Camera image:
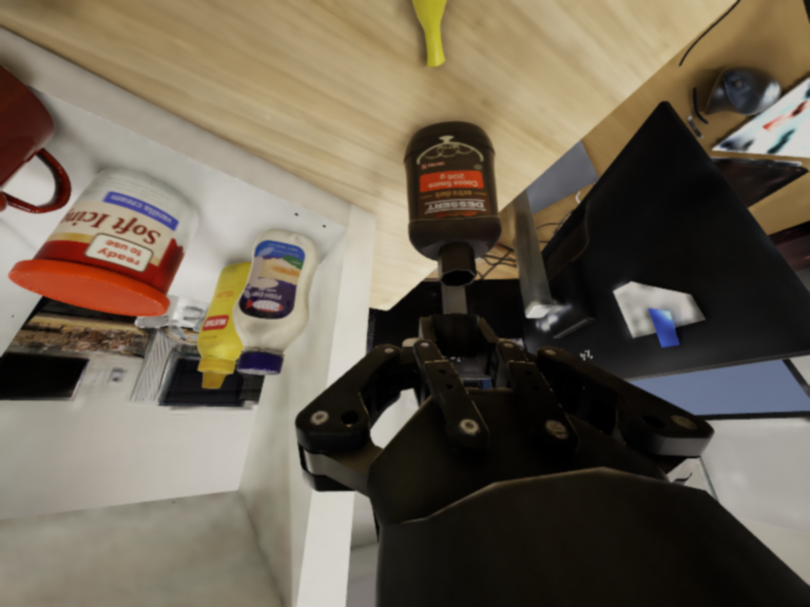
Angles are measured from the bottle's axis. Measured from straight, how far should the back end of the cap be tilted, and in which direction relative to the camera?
14°, toward the camera
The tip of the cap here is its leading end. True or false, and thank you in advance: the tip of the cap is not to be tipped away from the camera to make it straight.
False
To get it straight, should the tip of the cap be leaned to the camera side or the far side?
Lean it 14° to the far side.
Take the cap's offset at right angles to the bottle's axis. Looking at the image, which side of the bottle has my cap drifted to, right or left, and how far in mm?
Left, 5 mm
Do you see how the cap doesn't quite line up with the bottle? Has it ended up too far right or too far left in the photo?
It's ended up too far left.
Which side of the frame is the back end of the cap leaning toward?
Left
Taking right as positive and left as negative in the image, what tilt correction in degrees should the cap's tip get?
-2°
